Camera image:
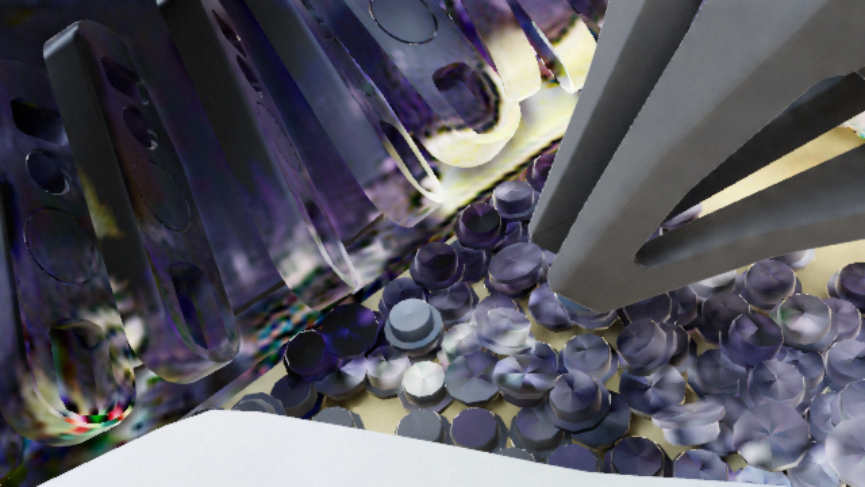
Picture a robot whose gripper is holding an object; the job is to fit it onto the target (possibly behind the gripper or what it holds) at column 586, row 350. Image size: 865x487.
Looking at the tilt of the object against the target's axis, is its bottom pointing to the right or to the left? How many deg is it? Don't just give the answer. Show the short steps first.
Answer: Bottom at (588, 289)
10 mm back along its center line: (587, 253)
If it were straight, that would be at (585, 254)
The difference has a component of 2.4 px to the right
At about 5.51 px/mm, that's 2.4 / 5.51 = 0.4 mm
Its top leans asin(0.4 / 10) = 2° that way, so its bottom points to the left
Final answer: left, 2°
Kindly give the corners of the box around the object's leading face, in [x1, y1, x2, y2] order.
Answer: [554, 264, 622, 315]
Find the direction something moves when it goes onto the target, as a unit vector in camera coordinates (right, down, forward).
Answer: [0.19, 0.69, 0.70]
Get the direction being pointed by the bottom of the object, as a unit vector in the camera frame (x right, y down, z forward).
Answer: [0.15, 0.70, 0.70]
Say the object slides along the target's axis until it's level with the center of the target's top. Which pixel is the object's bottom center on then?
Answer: (593, 347)
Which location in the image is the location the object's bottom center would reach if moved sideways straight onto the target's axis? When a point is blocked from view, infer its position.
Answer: (580, 292)
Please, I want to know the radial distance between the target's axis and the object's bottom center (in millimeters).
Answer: 1.6 mm
